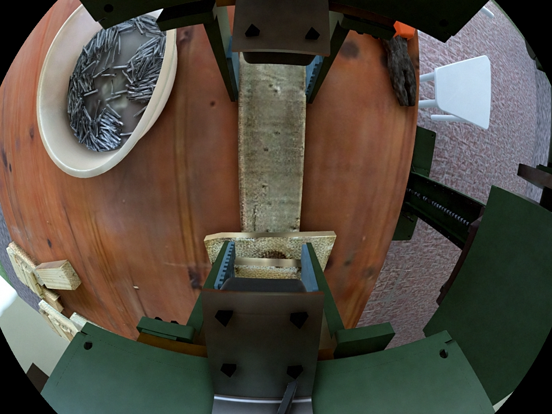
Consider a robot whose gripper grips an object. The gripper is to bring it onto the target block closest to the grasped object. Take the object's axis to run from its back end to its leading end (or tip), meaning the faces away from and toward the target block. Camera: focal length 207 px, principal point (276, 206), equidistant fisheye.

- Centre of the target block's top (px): (270, 263)
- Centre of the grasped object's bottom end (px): (267, 266)
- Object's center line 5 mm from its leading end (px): (267, 271)
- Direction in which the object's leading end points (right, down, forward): [-0.02, -0.45, 0.90]
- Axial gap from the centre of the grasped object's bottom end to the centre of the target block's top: 1.5 cm
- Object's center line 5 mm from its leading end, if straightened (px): (267, 270)
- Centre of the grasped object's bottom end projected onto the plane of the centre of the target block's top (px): (267, 255)

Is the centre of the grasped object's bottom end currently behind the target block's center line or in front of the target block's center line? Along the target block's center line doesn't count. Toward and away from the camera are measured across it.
In front

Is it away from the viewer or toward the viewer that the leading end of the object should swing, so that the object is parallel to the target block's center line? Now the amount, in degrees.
5 degrees away

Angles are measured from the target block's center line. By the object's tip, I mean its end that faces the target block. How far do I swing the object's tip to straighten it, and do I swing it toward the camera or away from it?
5°, away from the camera

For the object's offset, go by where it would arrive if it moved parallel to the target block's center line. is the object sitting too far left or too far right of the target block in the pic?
too far left

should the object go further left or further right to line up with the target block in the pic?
further right

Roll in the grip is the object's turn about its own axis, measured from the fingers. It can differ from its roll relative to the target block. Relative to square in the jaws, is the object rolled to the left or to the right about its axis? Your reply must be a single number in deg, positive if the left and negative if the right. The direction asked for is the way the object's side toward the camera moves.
-1
